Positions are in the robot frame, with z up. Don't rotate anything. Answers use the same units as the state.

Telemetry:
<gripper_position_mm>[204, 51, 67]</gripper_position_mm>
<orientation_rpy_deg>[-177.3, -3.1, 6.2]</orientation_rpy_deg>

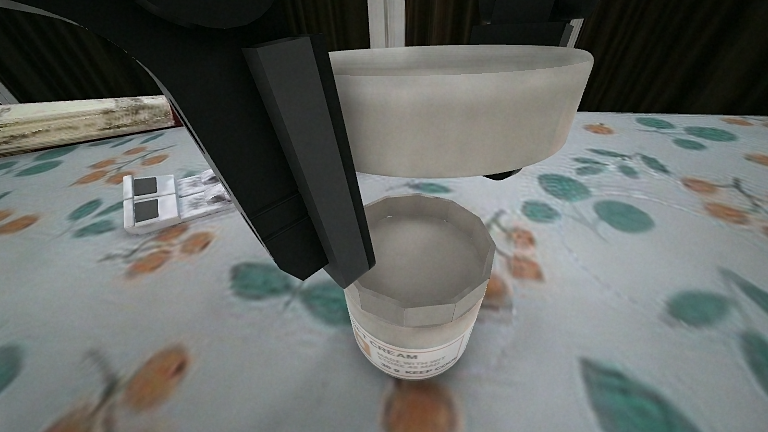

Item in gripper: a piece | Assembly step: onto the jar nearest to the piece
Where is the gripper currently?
[204, 51, 67]
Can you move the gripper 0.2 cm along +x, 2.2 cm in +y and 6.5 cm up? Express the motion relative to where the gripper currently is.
[2, 22, 65]
